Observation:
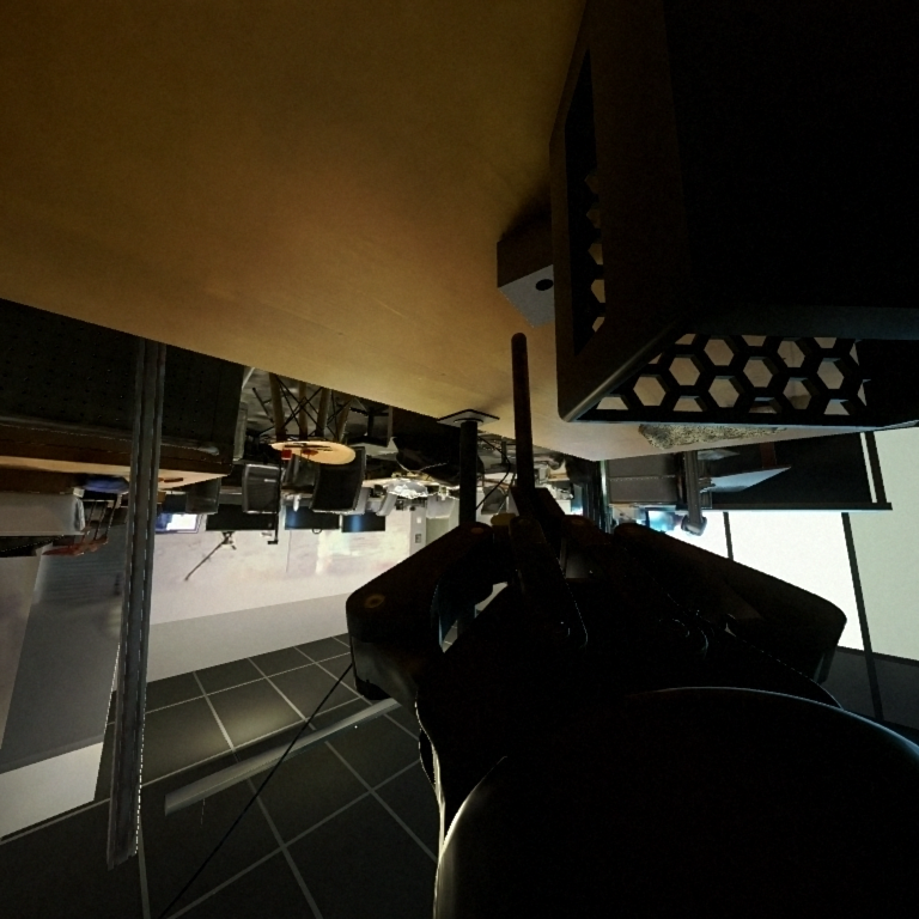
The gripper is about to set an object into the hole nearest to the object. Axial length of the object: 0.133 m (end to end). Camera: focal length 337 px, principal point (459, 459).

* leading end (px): (518, 336)
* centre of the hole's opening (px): (544, 285)
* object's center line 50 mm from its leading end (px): (522, 410)
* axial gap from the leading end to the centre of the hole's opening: 32.8 mm
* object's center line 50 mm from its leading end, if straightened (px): (519, 415)
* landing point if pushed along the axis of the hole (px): (518, 287)
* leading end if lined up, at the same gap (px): (545, 334)

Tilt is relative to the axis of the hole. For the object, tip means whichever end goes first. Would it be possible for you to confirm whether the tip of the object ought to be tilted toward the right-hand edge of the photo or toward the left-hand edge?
It ought to be tilted toward the right-hand edge.

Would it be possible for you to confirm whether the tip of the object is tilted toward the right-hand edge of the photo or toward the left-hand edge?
It is tilted toward the left-hand edge.

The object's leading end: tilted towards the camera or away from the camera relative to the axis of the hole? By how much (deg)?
away, 8°
